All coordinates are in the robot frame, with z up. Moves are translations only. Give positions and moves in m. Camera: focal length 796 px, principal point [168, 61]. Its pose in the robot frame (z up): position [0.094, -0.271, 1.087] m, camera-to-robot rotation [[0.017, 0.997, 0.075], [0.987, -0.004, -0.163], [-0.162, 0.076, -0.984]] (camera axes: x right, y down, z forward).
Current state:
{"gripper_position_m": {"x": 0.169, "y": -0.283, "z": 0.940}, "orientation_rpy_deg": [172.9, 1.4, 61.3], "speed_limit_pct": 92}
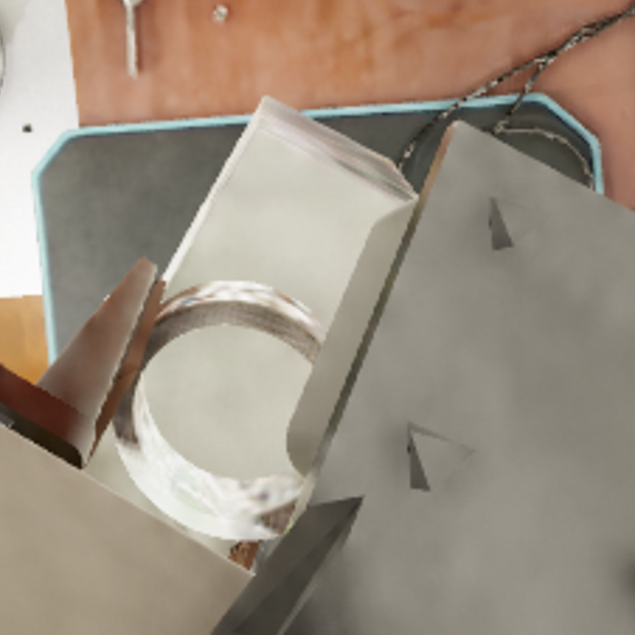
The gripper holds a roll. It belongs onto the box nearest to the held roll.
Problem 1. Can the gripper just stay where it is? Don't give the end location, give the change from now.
{"x": 0.000, "y": 0.000, "z": 0.000}
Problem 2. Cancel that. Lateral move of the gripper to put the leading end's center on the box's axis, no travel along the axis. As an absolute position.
{"x": 0.175, "y": -0.284, "z": 0.940}
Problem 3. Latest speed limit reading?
92%
